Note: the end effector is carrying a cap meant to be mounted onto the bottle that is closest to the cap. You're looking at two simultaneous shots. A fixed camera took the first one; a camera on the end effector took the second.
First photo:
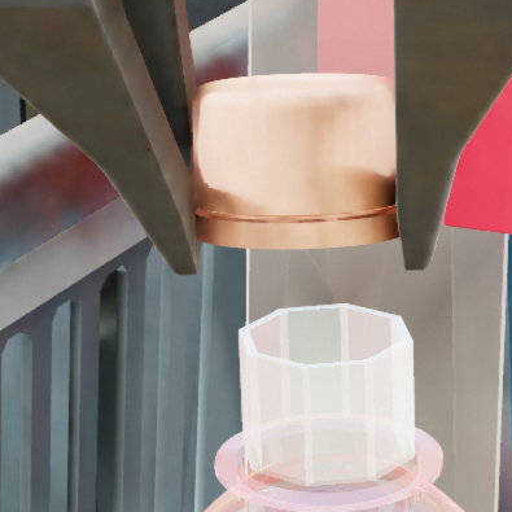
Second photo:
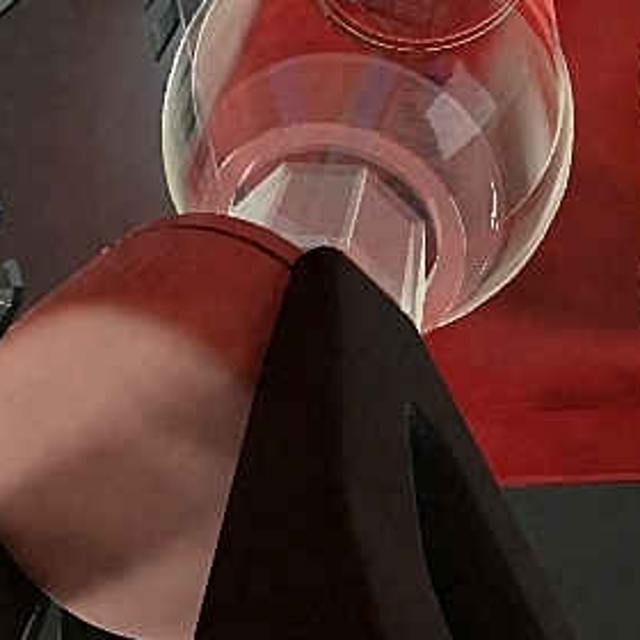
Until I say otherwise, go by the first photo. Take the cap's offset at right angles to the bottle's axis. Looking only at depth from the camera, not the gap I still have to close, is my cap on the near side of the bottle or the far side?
It's on the far side.
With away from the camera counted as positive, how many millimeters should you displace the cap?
-6.8 mm
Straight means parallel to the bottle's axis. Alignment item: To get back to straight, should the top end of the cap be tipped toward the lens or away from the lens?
The top end should be tipped 11.2° toward the lens.
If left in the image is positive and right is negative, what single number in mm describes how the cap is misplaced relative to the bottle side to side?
+2.7 mm
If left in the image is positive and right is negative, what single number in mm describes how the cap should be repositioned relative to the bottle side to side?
-2.7 mm
